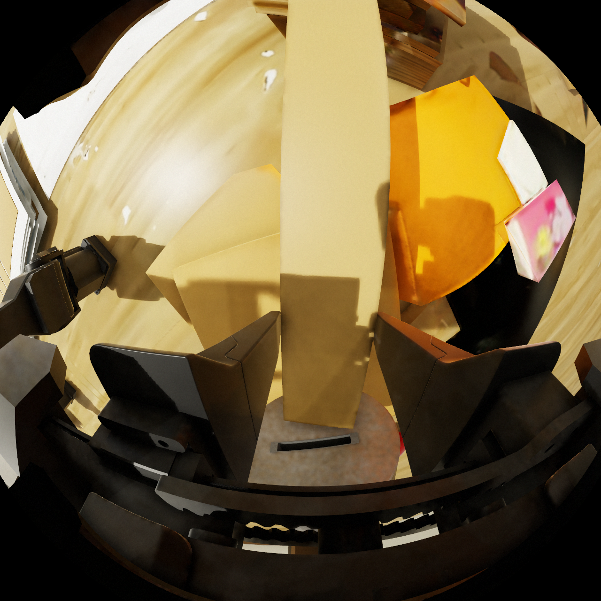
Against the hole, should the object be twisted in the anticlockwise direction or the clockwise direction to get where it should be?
anticlockwise

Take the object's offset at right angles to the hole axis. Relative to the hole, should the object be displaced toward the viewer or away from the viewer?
Toward the viewer

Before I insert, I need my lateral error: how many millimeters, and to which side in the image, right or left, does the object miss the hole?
7.2 mm, right

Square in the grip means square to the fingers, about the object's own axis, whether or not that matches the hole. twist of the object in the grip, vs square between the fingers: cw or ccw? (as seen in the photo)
cw

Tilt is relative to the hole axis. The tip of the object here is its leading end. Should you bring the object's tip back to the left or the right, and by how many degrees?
The right, 14.7°

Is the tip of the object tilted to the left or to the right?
The tip is tilted to the left.

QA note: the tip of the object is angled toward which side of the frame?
Left
